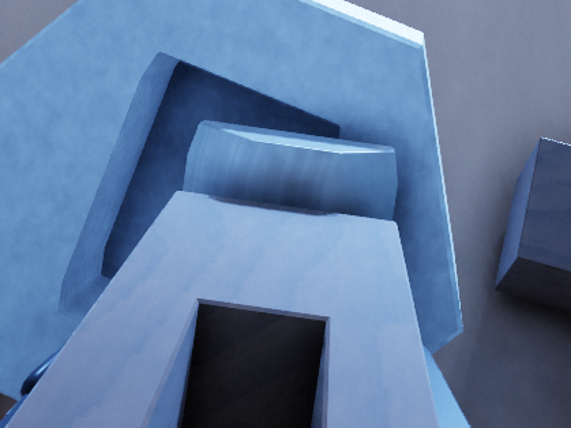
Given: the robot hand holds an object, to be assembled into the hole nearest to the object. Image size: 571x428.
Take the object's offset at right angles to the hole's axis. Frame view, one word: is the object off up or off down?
down
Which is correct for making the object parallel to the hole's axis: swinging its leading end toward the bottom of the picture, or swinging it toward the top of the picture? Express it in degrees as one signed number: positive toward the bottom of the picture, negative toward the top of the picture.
2
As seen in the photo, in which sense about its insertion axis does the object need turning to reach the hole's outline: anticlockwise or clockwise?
clockwise
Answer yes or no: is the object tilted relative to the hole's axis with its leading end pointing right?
no
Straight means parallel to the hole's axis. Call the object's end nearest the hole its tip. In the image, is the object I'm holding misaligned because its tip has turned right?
No
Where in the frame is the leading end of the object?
x=278, y=270
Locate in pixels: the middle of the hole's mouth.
x=196, y=220
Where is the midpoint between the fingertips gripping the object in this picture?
x=259, y=366
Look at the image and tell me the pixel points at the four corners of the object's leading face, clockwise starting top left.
x=196, y=117, x=400, y=146, x=359, y=421, x=159, y=392
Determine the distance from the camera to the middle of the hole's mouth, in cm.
13.8 cm
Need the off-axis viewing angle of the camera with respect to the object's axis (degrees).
17°
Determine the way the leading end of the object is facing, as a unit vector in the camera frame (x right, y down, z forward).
[0.00, -0.07, 1.00]
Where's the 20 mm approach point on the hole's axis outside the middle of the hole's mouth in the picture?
x=157, y=259
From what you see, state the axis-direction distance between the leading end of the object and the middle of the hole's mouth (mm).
2.3 mm
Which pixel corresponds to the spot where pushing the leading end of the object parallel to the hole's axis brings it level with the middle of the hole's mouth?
x=281, y=265
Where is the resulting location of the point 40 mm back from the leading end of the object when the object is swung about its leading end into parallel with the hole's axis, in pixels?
x=215, y=391
